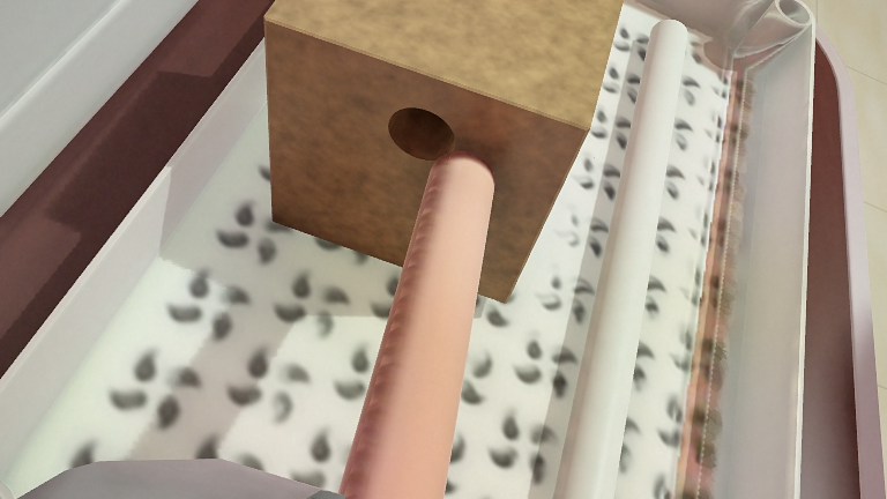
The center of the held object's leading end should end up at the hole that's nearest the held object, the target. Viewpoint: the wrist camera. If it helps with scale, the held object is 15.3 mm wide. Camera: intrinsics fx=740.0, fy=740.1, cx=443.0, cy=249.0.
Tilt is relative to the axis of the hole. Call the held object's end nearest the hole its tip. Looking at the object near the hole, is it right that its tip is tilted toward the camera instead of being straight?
No
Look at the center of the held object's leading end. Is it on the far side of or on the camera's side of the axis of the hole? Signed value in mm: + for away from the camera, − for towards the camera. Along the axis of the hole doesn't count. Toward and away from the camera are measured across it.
2.2
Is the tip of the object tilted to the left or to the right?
The tip is tilted to the left.
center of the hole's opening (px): (421, 135)
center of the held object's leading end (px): (462, 179)
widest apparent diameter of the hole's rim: 71 px
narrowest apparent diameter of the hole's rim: 48 px
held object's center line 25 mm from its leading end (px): (447, 247)
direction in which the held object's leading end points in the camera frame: [0.15, -0.64, 0.76]
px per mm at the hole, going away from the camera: 2.9
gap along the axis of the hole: 5.6 mm
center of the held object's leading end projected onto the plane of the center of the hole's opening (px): (468, 162)
